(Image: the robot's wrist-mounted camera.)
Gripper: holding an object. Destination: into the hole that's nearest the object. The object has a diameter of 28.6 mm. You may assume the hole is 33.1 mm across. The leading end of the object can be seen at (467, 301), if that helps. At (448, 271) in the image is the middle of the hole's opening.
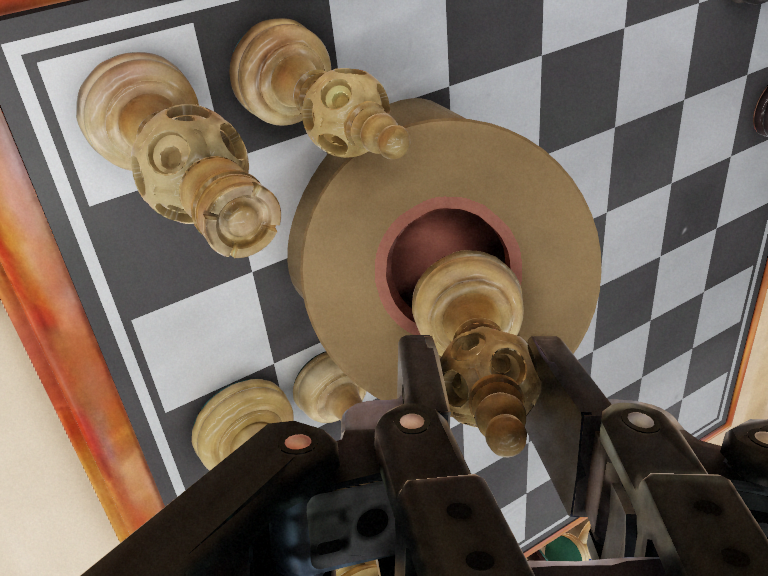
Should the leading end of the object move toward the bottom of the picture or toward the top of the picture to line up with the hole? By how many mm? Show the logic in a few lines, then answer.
Leading end at (467, 301), hole at (448, 271)
Gap along the axis ≈ 5.2 mm
Pushed straight in, it lands at (466, 299)
Its miss has a component of 28.0 px toward the bottom of the picture
Scale that way ≈ 3.73 px/mm
Offset = 28.0 / 3.73 = 7.5 mm
=> 7.5 mm up

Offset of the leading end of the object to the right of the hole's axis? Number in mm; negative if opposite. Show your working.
Leading end at (467, 301), hole at (448, 271)
Gap along the axis ≈ 5.2 mm
Pushed straight in, it lands at (466, 299)
Its miss has a component of 18.5 px to the right
Scale that way ≈ 3.77 px/mm
Offset = 18.5 / 3.77 = 4.9 mm
=> 4.9

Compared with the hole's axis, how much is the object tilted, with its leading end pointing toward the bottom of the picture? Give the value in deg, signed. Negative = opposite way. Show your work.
Leading end at (467, 301)
50 mm back along its center line: (495, 393)
If it were straight, that would be at (472, 335)
The difference has a component of 59.5 px toward the bottom of the picture
At about 5.01 px/mm, that's 59.5 / 5.01 = 11.9 mm
Its rear end leans asin(11.9 / 50) = 14° that way, so its leading end points toward the top of the picture
=> -14

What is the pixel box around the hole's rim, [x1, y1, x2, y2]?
[386, 208, 510, 332]

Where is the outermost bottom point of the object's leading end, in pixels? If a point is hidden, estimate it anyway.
(464, 352)

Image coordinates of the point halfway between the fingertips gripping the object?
(478, 373)

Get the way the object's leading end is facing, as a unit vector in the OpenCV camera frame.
[-0.01, -0.35, 0.94]

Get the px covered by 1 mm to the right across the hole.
3.8
